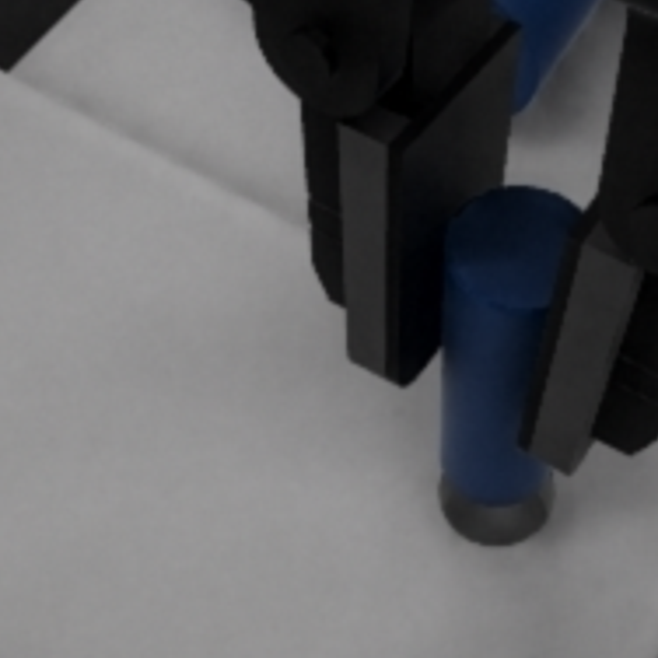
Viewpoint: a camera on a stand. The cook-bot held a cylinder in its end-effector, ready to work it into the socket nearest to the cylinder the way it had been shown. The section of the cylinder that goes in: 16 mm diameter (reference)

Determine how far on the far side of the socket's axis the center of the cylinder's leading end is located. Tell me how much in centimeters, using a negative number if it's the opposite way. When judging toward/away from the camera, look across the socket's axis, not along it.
0.23
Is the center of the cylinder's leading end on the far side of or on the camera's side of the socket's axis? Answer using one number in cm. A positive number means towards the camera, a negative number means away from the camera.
-0.23
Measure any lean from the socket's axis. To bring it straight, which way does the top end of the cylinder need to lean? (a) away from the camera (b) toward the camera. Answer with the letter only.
b
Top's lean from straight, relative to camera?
3° away from the camera.
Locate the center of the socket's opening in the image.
(496, 491)
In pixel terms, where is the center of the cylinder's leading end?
(496, 456)
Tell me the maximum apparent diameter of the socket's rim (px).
115
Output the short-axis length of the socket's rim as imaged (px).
107
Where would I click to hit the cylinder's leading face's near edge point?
(493, 508)
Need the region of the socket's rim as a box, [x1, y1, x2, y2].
[439, 438, 554, 546]
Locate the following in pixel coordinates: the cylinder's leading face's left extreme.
(439, 452)
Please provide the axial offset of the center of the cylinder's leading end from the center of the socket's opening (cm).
0.79
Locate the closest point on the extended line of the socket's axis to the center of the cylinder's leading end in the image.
(498, 471)
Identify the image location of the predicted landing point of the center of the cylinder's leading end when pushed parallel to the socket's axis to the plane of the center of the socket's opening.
(495, 476)
